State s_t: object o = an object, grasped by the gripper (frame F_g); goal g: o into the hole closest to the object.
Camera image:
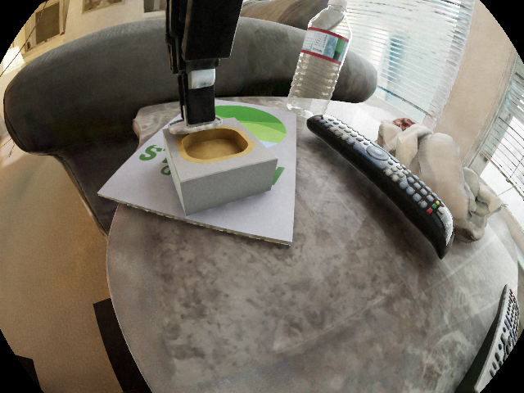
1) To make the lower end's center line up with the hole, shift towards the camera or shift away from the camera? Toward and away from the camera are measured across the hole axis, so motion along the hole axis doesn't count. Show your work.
Lower end at (194, 125), hole at (214, 141)
Gap along the axis ≈ 6.4 mm
Pushed straight in, it lands at (195, 133)
Its miss has a component of 9.4 px away from the camera
Scale that way ≈ 0.64 px/mm
Offset = 9.4 / 0.64 = 14.7 mm
=> towards

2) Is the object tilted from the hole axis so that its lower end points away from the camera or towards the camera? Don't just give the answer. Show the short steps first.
If it were straight, the object would be seen about 65° from end-on
It's seen about 75° from end-on
Its top leans 75 - 65 = 10° away from the camera, so its lower end points towards the camera
=> towards

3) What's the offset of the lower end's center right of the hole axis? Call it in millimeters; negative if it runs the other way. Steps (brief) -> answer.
Lower end at (194, 125), hole at (214, 141)
Gap along the axis ≈ 6.4 mm
Pushed straight in, it lands at (195, 133)
Its miss has a component of 19.2 px left
Scale that way ≈ 1.35 px/mm
Offset = 19.2 / 1.35 = 14.2 mm
=> -14.2

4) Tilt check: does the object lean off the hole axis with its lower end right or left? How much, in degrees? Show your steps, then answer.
Lower end at (194, 125)
10 mm back along its center line: (193, 112)
If it were straight, that would be at (194, 113)
The difference has a component of 1.2 px left
At about 1.36 px/mm, that's 1.2 / 1.36 = 0.9 mm
Its top leans asin(0.9 / 10) = 5° that way, so its lower end points right
=> 5 degrees right

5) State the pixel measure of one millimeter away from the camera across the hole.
0.7

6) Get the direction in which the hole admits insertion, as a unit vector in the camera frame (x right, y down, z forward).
[-0.15, 0.70, 0.70]

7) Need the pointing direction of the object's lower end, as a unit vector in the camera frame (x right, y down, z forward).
[-0.02, 0.81, 0.59]

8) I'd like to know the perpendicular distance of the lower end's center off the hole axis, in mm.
20.4
